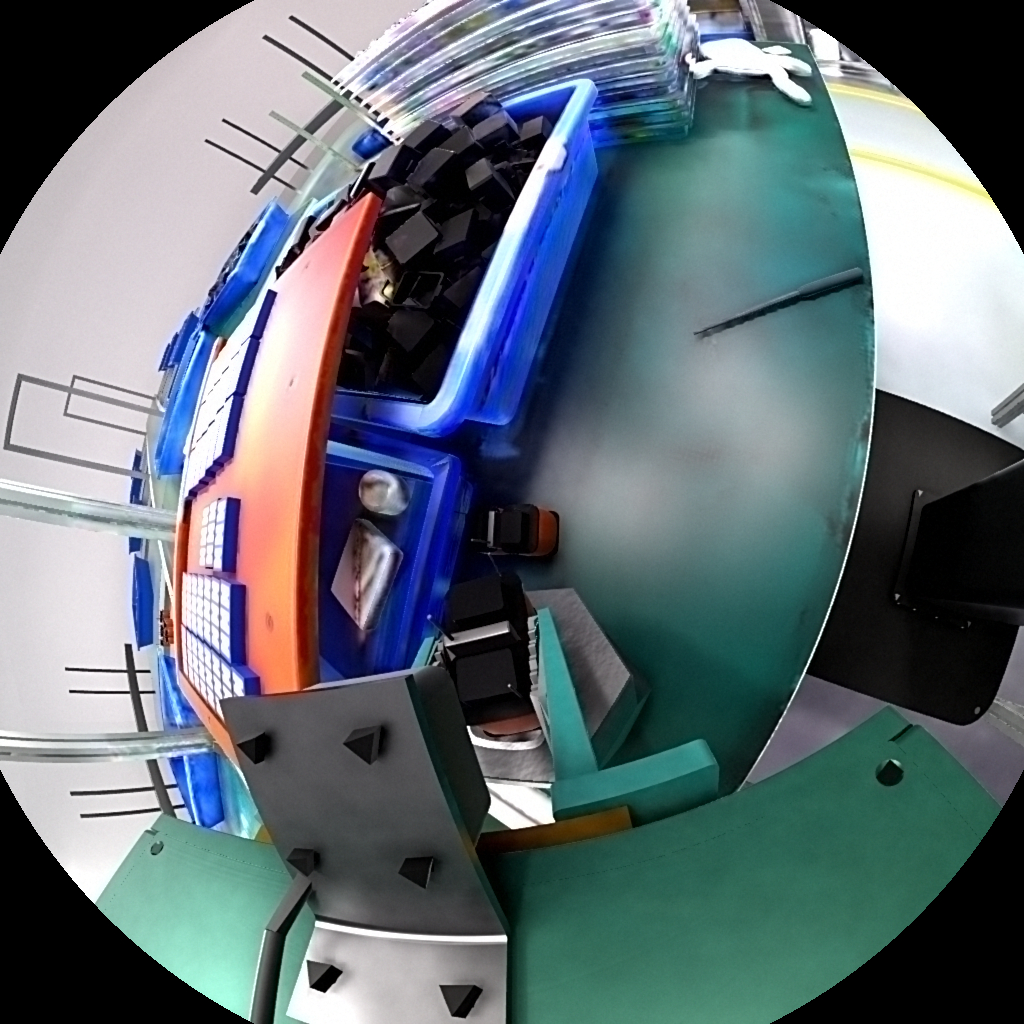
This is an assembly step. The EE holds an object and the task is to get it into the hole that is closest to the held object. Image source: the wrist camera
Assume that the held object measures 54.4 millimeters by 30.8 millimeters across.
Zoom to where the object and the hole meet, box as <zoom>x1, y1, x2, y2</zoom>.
<zoom>360, 520, 640, 800</zoom>
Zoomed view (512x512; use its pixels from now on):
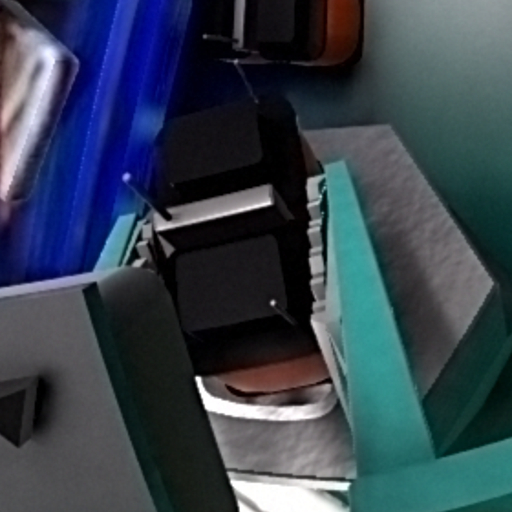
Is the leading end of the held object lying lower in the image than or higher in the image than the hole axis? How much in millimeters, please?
0.6 mm lower
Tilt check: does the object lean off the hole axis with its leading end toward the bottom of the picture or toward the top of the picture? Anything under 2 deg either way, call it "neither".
up
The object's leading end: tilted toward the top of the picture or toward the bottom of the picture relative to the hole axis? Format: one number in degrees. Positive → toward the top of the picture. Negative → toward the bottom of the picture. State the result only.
3
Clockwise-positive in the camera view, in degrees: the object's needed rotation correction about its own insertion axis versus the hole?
15°
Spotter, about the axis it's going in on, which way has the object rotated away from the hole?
Counterclockwise
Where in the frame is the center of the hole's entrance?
(276,289)
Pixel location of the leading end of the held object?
(277,273)
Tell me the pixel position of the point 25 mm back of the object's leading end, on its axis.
(242,234)
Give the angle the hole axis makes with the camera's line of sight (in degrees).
27
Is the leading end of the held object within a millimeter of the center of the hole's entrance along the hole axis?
no
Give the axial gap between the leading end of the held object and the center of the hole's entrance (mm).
11.5
